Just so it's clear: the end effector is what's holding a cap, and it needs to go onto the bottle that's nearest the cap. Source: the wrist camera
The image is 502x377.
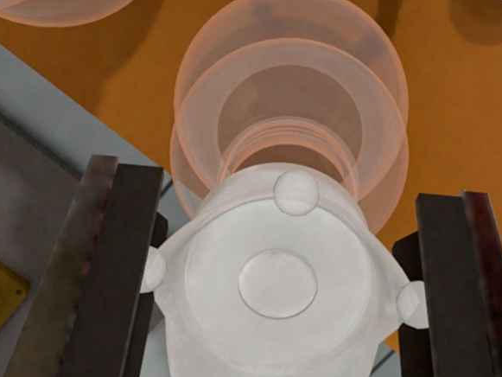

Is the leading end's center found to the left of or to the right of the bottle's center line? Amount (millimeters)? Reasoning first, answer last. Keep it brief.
Leading end at [279, 249], bottle at [286, 202]
Gap along the axis ≈ 31.7 mm
Pushed straight on, it lands at [282, 192]
Its miss has a component of 3.9 px left
Scale that way ≈ 3.81 px/mm
Offset = 3.9 / 3.81 = 1.0 mm
Answer: Left, 1.0 mm
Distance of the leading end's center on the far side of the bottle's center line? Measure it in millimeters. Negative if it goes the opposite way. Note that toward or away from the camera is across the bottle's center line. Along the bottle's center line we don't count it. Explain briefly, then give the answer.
Leading end at [279, 249], bottle at [286, 202]
Gap along the axis ≈ 31.7 mm
Pushed straight on, it lands at [282, 192]
Its miss has a component of 9.6 px to the near side
Scale that way ≈ 3.55 px/mm
Offset = 9.6 / 3.55 = 2.7 mm
Answer: -2.7
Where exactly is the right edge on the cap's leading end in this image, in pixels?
[370, 253]
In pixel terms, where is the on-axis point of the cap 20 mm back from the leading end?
[277, 299]
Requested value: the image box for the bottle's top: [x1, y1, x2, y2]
[217, 137, 355, 264]
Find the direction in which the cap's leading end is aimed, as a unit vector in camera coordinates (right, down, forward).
[0.01, -0.23, 0.97]
